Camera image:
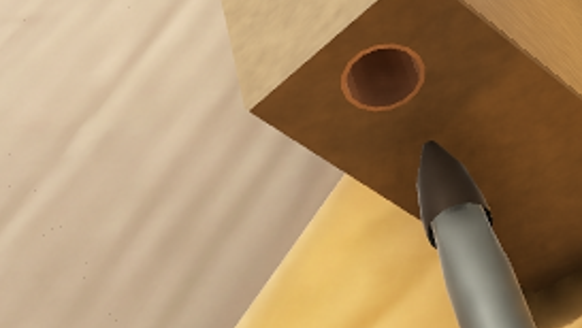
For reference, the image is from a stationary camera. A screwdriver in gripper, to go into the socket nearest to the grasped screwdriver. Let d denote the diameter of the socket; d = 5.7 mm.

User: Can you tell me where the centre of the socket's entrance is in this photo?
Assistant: (383, 77)
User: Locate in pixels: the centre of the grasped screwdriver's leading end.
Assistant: (430, 146)
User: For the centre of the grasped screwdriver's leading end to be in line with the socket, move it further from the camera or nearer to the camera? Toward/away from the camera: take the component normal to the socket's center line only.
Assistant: nearer
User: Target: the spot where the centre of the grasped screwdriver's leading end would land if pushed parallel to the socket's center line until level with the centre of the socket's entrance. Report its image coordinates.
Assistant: (426, 135)
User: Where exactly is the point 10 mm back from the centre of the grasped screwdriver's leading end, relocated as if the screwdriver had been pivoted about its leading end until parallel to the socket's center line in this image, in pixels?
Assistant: (458, 223)
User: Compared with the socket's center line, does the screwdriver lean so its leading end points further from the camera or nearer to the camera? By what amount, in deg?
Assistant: 3 deg nearer
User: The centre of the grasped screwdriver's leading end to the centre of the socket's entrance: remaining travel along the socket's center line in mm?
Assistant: 1.5 mm
